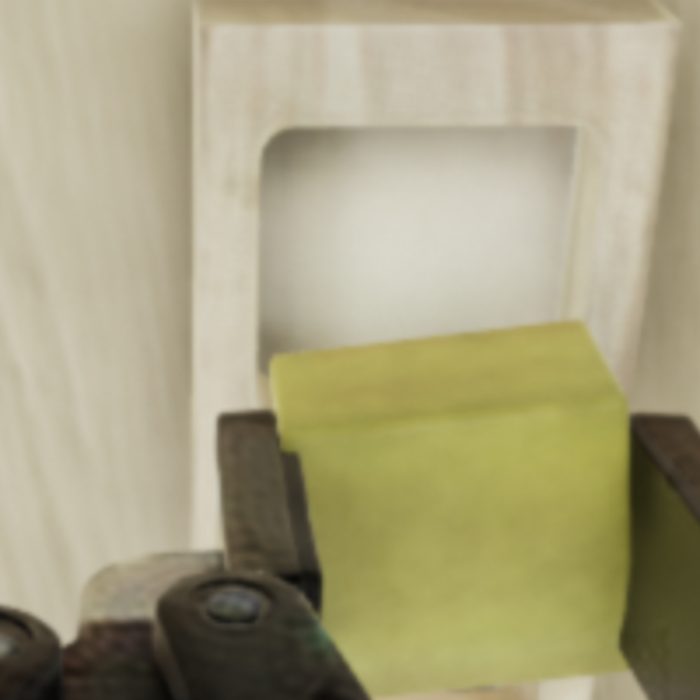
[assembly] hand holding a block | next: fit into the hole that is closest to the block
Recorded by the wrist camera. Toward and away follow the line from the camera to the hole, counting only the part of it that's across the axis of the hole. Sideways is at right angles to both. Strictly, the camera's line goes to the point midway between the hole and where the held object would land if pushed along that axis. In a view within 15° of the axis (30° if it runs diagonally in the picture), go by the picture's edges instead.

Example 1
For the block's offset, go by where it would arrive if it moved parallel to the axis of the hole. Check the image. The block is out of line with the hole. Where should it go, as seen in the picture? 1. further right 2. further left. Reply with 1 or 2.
1
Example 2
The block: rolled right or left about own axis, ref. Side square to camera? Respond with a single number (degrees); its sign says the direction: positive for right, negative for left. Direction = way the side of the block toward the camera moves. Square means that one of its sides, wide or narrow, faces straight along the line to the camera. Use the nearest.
11.2
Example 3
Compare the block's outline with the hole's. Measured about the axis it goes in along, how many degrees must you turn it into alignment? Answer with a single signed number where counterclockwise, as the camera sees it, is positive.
-7.9 degrees
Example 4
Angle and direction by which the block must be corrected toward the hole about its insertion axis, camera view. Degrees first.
7.9° clockwise
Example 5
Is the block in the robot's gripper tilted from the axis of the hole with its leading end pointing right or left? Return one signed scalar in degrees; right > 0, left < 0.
1.1
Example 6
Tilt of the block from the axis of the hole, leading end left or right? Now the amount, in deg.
Right, 1.1 degrees
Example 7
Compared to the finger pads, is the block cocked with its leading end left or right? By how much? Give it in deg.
Right, 0.3 degrees
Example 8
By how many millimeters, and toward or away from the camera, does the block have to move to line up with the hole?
3.3 mm toward the camera.
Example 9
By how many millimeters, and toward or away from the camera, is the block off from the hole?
3.3 mm away from the camera.
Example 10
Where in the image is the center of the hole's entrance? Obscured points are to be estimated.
(422, 280)
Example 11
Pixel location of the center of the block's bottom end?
(434, 466)
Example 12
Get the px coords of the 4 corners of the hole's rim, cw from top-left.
(261, 127), (609, 125), (571, 422), (250, 423)
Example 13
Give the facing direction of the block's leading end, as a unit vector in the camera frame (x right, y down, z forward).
[0.02, -0.42, 0.91]
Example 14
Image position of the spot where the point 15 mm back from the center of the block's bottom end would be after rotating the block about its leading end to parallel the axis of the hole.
(462, 547)
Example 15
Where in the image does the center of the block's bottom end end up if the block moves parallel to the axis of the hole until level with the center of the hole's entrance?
(383, 321)
